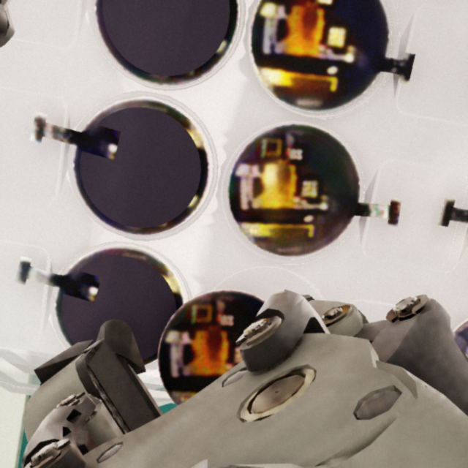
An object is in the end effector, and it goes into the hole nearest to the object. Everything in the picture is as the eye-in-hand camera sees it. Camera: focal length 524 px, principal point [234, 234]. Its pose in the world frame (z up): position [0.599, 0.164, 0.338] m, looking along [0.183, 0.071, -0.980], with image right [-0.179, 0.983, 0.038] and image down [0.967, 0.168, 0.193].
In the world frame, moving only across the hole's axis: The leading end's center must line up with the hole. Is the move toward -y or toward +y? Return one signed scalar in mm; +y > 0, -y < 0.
13.2

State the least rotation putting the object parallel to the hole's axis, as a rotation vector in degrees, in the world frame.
[-2, 8, 0]

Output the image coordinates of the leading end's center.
[226, 356]

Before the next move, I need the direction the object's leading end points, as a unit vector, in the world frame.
[0.14, 0.04, -0.99]

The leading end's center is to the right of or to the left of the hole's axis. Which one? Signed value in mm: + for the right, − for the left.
-14.2

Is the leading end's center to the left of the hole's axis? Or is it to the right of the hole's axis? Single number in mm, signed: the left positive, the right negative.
14.2

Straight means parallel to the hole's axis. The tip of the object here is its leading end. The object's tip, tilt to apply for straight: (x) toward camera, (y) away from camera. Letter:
x

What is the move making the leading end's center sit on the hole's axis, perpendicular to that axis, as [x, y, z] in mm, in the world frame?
[-5.4, 13.2, 0.0]

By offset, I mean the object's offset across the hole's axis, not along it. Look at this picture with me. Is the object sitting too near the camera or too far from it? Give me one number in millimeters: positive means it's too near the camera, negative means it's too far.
-0.9 mm

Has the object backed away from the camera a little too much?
Yes

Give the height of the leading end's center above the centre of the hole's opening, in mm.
13.1 mm

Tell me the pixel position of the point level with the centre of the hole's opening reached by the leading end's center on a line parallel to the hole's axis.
[225, 341]

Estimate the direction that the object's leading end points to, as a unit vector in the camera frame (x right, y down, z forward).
[-0.02, -0.04, 1.00]

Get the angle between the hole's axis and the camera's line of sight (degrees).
22°

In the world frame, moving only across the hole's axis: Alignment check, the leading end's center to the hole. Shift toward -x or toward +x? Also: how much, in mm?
-x, 5.4 mm

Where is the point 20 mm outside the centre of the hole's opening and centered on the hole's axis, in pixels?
[270, 356]
